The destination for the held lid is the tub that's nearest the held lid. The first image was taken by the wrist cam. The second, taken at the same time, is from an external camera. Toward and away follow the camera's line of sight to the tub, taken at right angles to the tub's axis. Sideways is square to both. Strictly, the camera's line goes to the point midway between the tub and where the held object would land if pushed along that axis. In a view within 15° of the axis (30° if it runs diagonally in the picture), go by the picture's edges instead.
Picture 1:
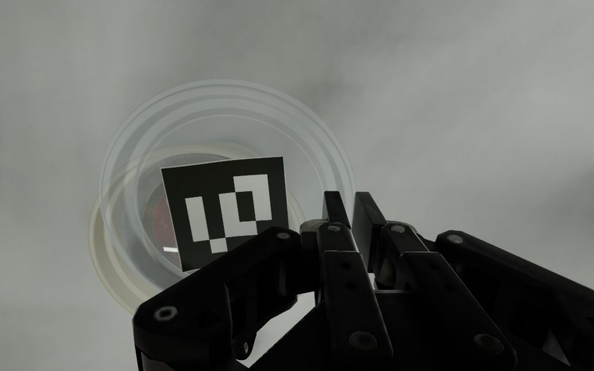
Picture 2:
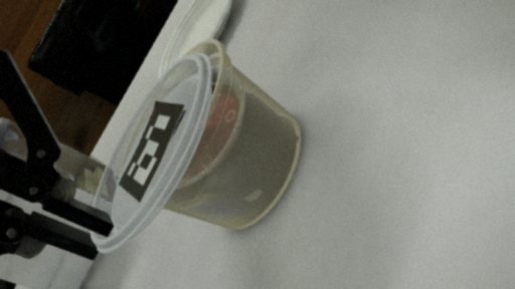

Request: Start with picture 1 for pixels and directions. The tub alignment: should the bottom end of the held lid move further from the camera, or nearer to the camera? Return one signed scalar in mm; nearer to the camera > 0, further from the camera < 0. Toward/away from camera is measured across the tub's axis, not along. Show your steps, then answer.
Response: Picture 1: leading end at (232, 204), tub at (200, 252)
Picture 2: leading end at (159, 153), tub at (165, 119)
Let g be the gap along the axis, d the offset away from picture 1's camera, and s the offset to the right in picture 1
s ≈ 6.3 mm
In picture 1 it looks -26.4 mm out along the axis: 0.54 g + 0.84 d - 0.03 s = -26.4
In picture 2 it looks -5.8 mm out along the axis: 0.96 g + 0.27 d + 0.11 s = -5.8
Solving: g = 2.5 mm, d = -32.8 mm
So: -32.8

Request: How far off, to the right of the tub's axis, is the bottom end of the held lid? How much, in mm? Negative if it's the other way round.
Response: 6.3

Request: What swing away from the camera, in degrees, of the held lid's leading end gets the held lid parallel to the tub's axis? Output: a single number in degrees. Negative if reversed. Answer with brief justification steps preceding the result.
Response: Leading end at (232, 204)
10 mm back along its center line: (229, 213)
If it were straight, that would be at (229, 213)
The difference has a component of 0.4 px further from the camera
At about 1.95 px/mm, that's 0.4 / 1.95 = 0.2 mm
Its rear end leans asin(0.2 / 10) = 1° that way, so its leading end points nearer to the camera
So: 1

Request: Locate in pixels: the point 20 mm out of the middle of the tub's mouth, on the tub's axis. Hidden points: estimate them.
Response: (191, 274)

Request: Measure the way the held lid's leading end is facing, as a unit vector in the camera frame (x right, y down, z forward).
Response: [-0.04, -0.36, 0.93]

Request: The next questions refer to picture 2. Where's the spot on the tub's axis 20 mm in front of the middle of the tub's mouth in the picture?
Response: (136, 104)

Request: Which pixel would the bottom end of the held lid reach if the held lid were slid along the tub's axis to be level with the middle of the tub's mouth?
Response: (163, 155)

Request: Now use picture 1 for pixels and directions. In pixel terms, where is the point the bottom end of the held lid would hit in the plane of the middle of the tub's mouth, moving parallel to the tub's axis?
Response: (233, 202)

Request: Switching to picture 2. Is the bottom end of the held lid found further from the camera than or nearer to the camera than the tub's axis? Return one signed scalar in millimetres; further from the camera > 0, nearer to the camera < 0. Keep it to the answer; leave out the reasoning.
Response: -27.4

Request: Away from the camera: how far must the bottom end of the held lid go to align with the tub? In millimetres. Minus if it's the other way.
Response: 27.4
